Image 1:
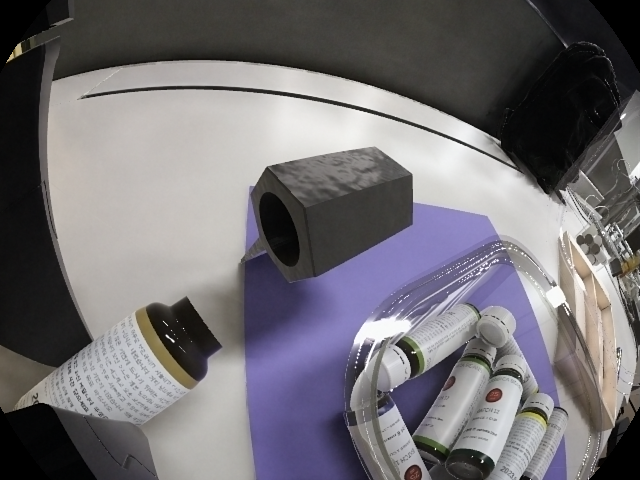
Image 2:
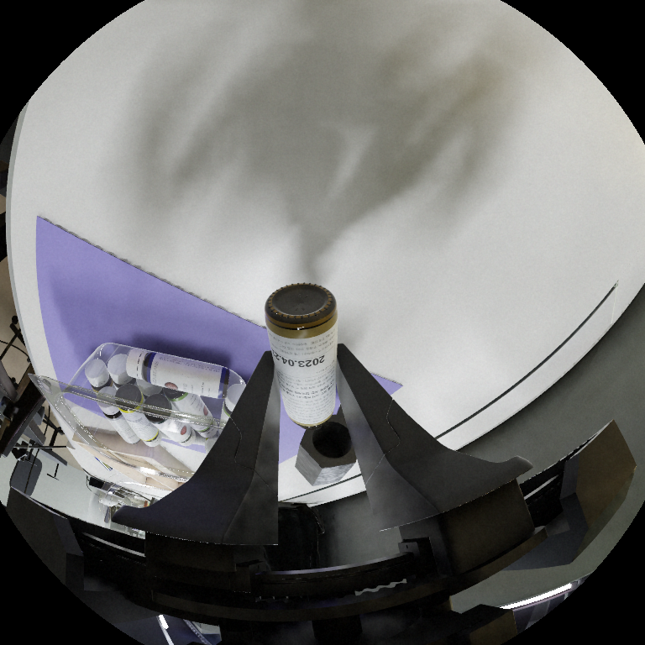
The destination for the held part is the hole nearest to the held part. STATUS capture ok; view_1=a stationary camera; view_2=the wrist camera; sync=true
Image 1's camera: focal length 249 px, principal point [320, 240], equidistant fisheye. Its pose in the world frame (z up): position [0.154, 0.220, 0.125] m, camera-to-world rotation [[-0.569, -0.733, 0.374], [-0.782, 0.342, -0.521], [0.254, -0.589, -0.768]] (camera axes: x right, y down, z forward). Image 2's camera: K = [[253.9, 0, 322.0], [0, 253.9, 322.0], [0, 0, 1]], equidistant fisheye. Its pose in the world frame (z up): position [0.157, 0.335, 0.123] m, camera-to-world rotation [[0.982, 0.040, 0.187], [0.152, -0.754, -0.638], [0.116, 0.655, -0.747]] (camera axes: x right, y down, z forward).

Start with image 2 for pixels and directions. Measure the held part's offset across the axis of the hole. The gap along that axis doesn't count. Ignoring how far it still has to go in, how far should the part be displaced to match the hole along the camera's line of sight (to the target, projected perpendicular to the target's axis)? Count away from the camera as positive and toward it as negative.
+7 mm
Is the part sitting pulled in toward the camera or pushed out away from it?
Pulled in toward the camera, 7 mm.
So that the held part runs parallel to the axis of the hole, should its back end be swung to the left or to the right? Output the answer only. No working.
right
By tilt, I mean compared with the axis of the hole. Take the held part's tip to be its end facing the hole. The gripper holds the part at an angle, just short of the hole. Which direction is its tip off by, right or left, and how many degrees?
Right, 10 degrees
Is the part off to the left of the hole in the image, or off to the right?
It's off to the left.
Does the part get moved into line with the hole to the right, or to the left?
right
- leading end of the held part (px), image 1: [204, 321]
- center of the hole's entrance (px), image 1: [277, 230]
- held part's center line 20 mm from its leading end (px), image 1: [144, 363]
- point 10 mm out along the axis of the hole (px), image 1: [249, 240]
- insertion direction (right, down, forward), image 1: [0.78, -0.34, 0.52]
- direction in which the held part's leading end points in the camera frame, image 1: [0.69, -0.49, 0.54]
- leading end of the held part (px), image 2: [311, 416]
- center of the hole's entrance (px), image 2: [332, 439]
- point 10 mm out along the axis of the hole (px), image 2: [335, 432]
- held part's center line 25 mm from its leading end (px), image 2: [308, 387]
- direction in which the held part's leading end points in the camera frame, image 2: [0.02, 0.78, 0.62]
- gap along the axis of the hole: 33 mm
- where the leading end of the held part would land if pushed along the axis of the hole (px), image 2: [304, 440]
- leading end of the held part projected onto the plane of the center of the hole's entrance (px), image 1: [306, 272]
